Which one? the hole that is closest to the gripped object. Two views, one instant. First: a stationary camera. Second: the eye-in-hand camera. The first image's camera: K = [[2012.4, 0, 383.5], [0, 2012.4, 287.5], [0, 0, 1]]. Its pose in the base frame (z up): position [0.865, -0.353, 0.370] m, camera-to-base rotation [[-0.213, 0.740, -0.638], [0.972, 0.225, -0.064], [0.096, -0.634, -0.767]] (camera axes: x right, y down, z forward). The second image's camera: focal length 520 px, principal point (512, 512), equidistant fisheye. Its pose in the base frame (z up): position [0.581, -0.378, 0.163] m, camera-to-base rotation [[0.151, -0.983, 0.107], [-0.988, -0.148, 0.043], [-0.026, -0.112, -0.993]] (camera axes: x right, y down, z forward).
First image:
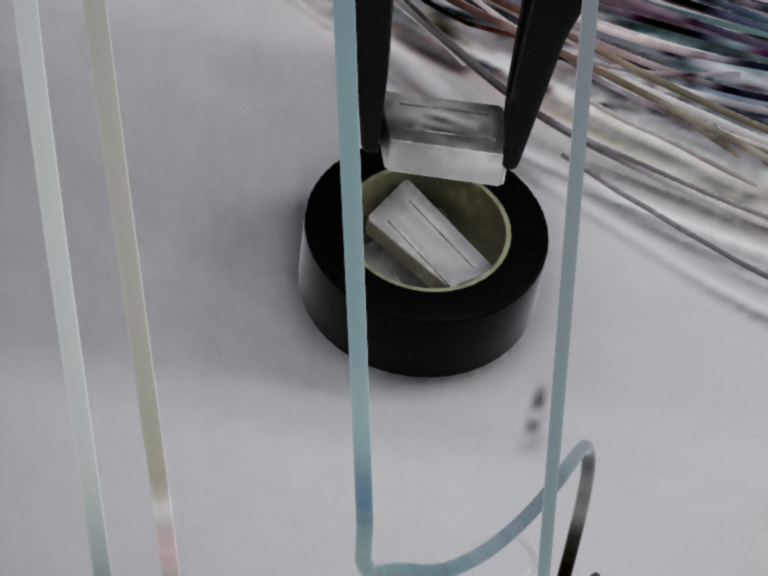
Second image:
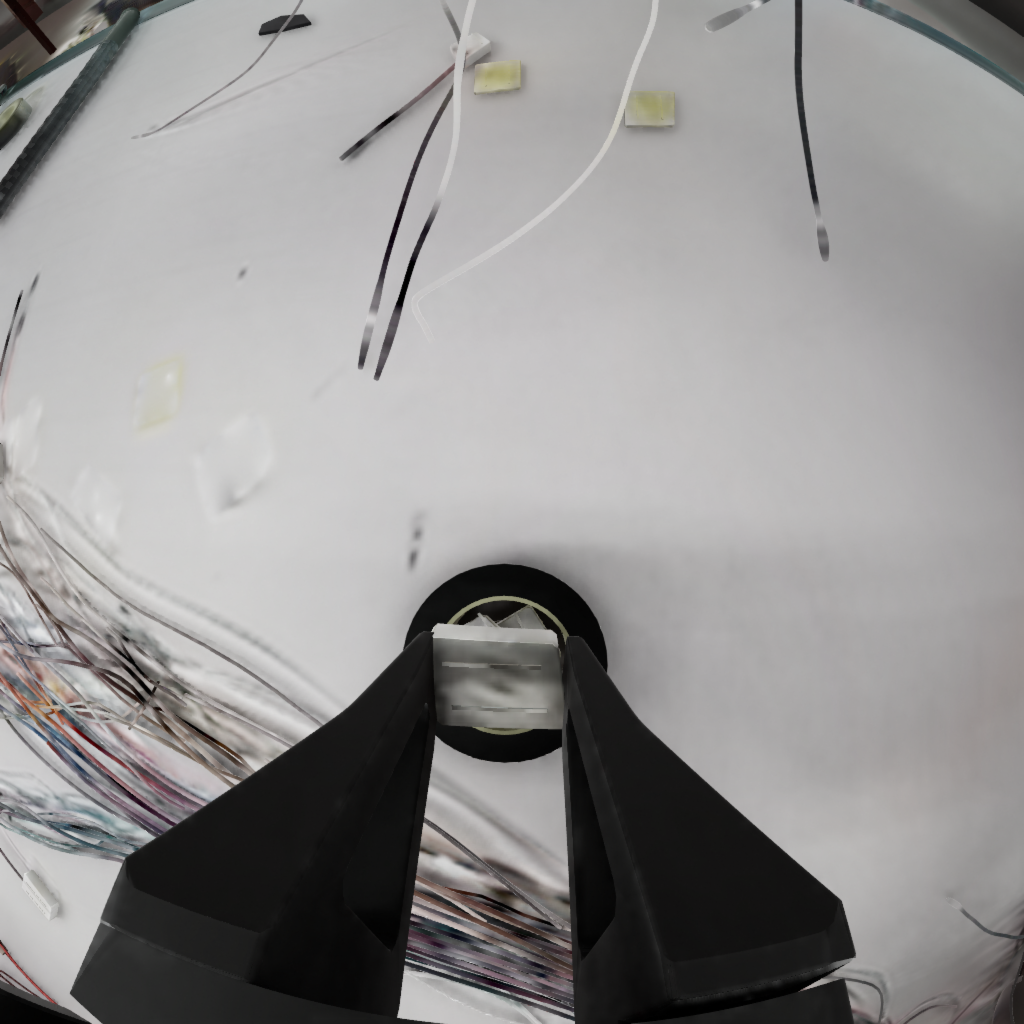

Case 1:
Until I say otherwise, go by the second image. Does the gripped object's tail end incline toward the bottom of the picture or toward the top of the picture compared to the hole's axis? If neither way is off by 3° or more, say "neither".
Down
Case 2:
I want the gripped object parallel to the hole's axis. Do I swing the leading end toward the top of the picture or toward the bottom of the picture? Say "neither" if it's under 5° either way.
Down
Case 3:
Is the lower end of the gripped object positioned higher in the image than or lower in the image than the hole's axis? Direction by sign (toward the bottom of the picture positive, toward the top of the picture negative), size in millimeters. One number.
-5
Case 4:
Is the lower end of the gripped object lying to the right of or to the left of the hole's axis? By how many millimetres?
Right, 1 mm
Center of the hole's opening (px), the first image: (427, 226)
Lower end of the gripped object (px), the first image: (438, 154)
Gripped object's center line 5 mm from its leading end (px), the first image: (441, 135)
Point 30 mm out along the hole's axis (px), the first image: (442, 136)
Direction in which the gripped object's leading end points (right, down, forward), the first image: [-0.11, 0.80, 0.59]
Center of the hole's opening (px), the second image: (504, 667)
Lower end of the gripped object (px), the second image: (501, 668)
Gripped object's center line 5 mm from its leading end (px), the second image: (500, 678)
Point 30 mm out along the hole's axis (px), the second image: (498, 692)
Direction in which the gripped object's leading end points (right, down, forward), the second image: [0.03, -0.14, 0.99]
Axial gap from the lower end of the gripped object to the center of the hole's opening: 30 mm
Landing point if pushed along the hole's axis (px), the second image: (506, 648)
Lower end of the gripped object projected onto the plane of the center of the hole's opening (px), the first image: (423, 242)
